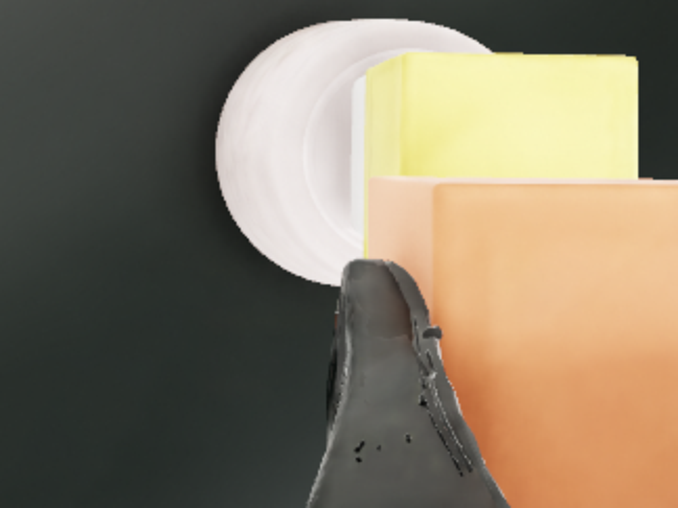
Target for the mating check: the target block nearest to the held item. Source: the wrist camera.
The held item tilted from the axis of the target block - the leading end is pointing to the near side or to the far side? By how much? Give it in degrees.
1 degree to the near side
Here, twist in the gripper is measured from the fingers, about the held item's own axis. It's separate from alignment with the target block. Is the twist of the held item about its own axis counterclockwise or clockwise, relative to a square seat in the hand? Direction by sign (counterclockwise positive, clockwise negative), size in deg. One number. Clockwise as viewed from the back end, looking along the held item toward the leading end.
1
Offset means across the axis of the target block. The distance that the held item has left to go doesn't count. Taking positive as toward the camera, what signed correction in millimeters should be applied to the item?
-3 mm
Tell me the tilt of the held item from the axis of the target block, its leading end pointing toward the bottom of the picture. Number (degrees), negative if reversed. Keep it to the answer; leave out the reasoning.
1
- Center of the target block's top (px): [519, 170]
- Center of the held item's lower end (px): [501, 312]
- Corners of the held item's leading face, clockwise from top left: [366, 176], [636, 178], [640, 451], [366, 446]
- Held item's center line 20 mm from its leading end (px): [558, 339]
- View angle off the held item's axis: 19 degrees
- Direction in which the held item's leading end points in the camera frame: [0.04, 0.05, 1.00]
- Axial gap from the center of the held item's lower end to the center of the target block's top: 17 mm
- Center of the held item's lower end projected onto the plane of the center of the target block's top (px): [466, 293]
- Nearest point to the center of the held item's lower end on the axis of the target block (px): [561, 173]
